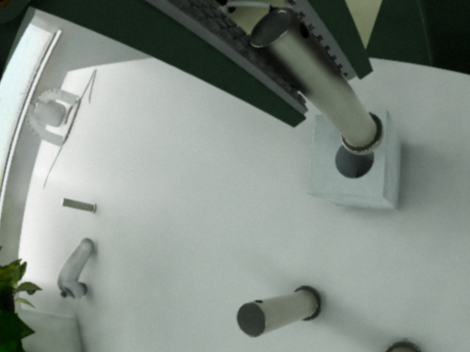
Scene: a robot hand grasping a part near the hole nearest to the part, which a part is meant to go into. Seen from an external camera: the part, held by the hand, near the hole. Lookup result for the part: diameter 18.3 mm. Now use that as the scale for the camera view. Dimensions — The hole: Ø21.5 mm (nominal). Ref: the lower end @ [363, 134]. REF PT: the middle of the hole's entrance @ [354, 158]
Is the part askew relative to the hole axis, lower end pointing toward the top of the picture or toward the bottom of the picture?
down
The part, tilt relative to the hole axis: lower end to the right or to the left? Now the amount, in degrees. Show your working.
Lower end at [363, 134]
50 mm back along its center line: [300, 58]
If it were straight, that would be at [309, 66]
The difference has a component of 8.6 px to the left
At about 3.51 px/mm, that's 8.6 / 3.51 = 2.5 mm
Its top leans asin(2.5 / 50) = 3° that way, so its lower end points to the right
So: 3° right
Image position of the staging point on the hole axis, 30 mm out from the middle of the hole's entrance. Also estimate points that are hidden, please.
[333, 137]
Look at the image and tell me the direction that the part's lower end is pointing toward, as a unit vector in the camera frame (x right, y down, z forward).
[0.58, 0.29, 0.76]
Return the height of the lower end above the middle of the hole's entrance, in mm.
31.1
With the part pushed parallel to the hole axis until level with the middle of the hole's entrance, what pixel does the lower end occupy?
[379, 157]
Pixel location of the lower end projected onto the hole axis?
[332, 137]
